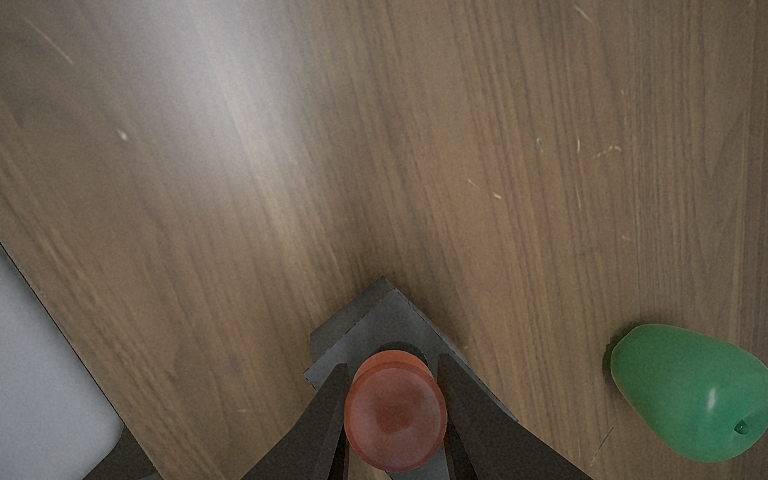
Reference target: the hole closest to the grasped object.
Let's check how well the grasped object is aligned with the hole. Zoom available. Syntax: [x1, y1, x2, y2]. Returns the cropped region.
[330, 320, 480, 470]
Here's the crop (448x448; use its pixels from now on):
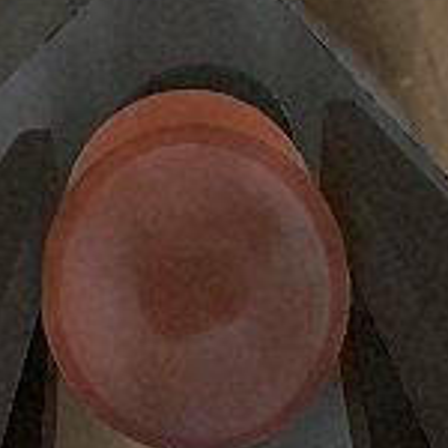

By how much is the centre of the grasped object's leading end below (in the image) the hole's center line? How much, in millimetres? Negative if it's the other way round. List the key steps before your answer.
Leading end at (190, 221), hole at (202, 171)
Gap along the axis ≈ 34.2 mm
Pushed straight in, it lands at (182, 172)
Its miss has a component of 0.8 px toward the bottom of the picture
Scale that way ≈ 7.76 px/mm
Offset = 0.8 / 7.76 = 0.1 mm
So: +0.1

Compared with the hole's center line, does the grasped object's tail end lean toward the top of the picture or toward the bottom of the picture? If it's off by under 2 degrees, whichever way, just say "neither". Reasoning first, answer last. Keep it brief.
Leading end at (190, 221)
20 mm back along its center line: (193, 272)
If it were straight, that would be at (197, 266)
The difference has a component of 6.4 px toward the bottom of the picture
At about 12.06 px/mm, that's 6.4 / 12.06 = 0.5 mm
Its tail end leans asin(0.5 / 20) = 1° that way, so its leading end points toward the top of the picture
So: neither
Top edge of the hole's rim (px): (201, 63)
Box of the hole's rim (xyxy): [97, 63, 306, 283]
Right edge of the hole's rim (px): (306, 171)
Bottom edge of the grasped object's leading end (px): (190, 360)
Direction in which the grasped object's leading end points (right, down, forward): [0.01, 0.18, 0.98]
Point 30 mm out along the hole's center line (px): (213, 213)
